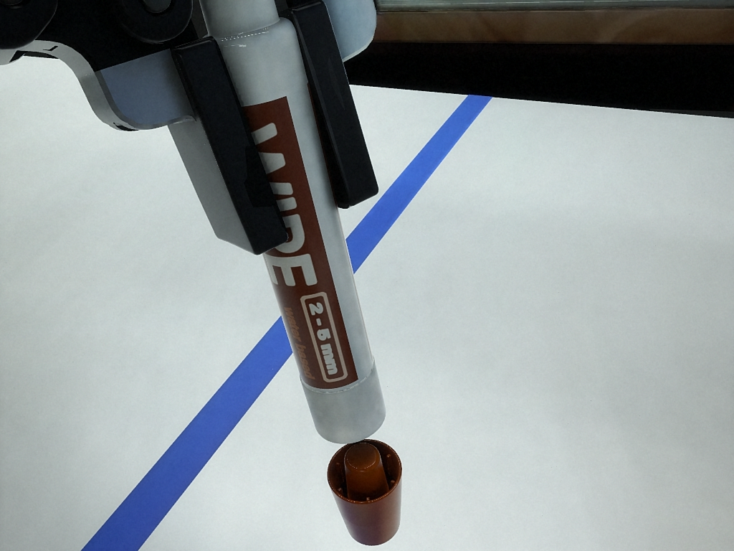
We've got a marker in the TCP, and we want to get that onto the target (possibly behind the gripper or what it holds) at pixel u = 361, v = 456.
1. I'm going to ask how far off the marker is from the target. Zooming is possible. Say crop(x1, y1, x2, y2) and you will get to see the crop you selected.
crop(200, 290, 430, 520)
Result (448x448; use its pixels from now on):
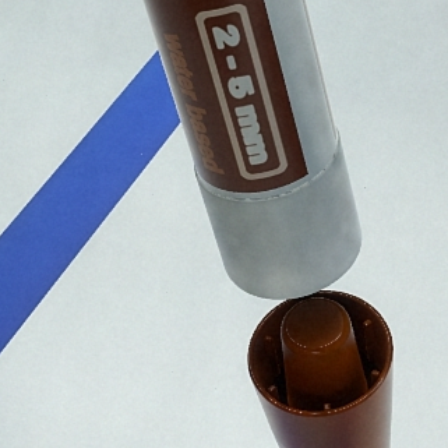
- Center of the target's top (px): (314, 323)
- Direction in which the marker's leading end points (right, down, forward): [0.19, 0.84, 0.51]
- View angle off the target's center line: 36.6 degrees
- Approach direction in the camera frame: [0.11, 0.78, 0.62]
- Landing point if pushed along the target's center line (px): (298, 277)
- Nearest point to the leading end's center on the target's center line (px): (309, 293)
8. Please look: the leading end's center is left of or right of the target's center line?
Left
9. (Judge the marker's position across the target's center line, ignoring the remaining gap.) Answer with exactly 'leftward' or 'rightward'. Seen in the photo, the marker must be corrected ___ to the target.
rightward
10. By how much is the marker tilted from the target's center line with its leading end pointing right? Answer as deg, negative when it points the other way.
3.5
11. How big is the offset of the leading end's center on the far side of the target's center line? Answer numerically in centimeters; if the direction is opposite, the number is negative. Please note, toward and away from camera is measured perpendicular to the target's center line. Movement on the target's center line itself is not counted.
0.8
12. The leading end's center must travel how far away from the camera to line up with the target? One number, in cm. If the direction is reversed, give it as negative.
-0.8
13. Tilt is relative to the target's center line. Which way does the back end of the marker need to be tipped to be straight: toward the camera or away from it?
The back end needs to be tipped toward the camera.
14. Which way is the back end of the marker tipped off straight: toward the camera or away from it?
The back end is tipped away from the camera.
